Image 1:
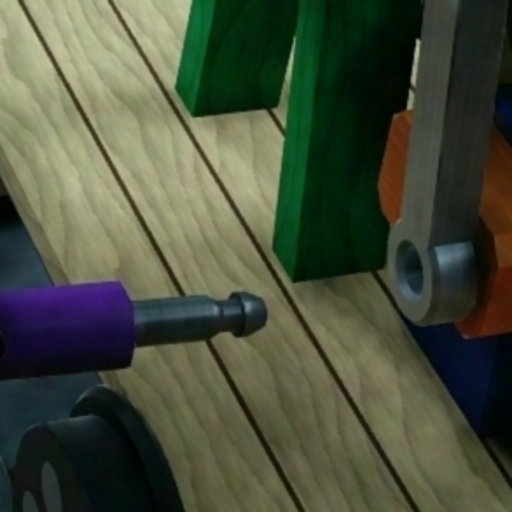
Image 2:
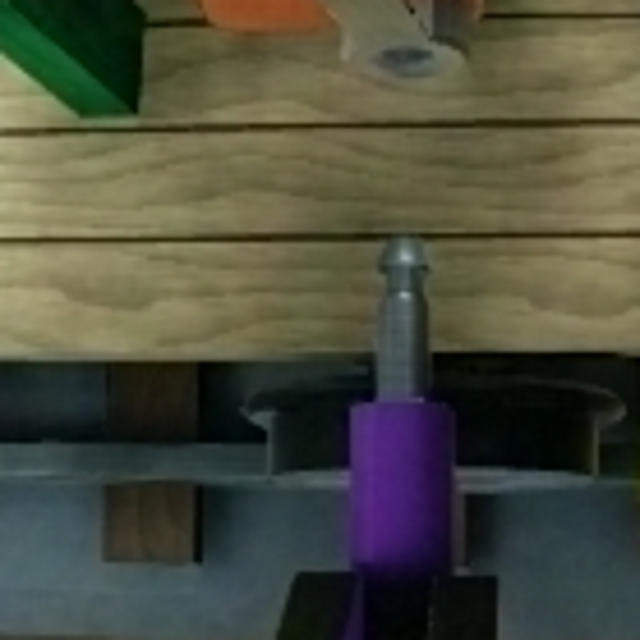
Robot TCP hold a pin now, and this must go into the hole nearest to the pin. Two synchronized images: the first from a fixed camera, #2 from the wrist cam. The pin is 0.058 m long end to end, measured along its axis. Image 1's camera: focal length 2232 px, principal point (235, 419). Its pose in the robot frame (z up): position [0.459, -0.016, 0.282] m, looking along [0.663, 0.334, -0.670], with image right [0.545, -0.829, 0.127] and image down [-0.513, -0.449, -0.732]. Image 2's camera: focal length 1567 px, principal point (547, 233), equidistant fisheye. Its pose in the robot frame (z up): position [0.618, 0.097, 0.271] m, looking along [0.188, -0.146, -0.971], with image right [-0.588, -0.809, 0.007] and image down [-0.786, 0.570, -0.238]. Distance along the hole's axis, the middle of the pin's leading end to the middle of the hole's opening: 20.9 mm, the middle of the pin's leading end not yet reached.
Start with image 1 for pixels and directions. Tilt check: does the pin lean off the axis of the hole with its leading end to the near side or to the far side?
far side

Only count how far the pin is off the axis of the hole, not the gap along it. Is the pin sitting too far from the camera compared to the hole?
Yes

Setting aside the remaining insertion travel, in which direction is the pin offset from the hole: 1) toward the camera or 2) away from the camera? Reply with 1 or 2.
2

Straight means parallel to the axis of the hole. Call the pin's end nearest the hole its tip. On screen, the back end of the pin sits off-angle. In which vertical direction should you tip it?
Down

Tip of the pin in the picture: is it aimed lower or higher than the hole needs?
lower

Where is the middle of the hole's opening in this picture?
(409, 270)

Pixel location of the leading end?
(261, 312)

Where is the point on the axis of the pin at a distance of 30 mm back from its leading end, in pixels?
(43, 332)

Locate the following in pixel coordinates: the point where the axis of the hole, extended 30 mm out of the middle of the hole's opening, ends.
(198, 305)

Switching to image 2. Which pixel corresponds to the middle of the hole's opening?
(405, 59)

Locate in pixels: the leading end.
(404, 240)

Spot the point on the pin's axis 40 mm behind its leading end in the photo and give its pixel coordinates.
(402, 591)

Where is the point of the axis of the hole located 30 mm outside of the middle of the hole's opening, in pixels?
(403, 314)

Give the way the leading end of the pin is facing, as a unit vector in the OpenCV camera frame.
[-0.02, -0.95, 0.31]

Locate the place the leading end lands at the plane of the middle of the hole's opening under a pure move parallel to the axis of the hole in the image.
(406, 68)

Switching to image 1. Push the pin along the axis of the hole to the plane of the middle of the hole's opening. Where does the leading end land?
(405, 288)
